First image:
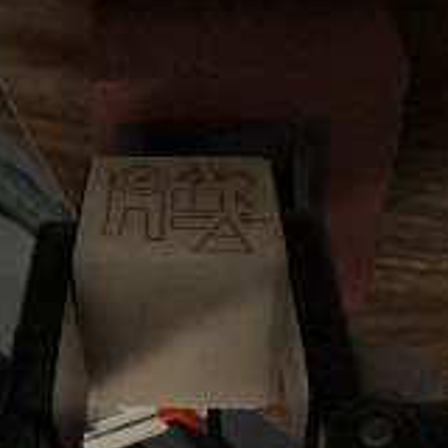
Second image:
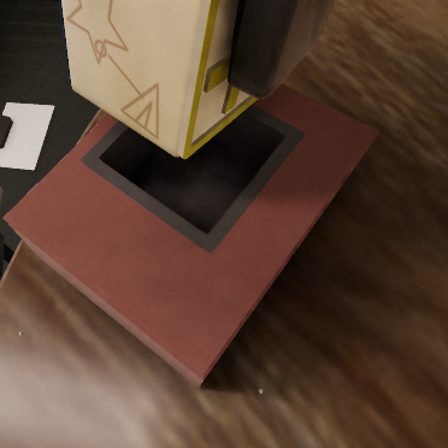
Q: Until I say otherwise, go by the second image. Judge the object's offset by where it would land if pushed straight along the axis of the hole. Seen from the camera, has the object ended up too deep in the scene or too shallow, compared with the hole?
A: Too deep
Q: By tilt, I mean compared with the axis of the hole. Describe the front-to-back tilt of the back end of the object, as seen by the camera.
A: Leaning away from the camera
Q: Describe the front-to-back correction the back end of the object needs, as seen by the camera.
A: Leaning toward the camera
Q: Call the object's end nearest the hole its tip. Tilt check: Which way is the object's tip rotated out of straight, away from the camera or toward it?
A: The tip is rotated 12° toward the camera.
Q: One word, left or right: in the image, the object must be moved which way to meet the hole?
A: right
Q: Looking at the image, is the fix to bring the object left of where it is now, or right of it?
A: The fix is to bring it right.
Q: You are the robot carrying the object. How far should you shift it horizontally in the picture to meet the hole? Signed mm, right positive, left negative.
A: +5.2 mm
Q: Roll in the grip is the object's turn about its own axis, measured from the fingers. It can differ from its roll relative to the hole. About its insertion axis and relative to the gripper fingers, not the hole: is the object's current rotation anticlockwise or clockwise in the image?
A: clockwise
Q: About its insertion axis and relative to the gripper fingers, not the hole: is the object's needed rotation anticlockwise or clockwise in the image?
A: anticlockwise
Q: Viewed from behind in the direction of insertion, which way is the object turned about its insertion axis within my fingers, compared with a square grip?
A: Clockwise
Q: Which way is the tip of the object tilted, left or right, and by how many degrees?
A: Left, 9 degrees
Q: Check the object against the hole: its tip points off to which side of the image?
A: Left
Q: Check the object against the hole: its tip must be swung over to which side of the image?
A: Right
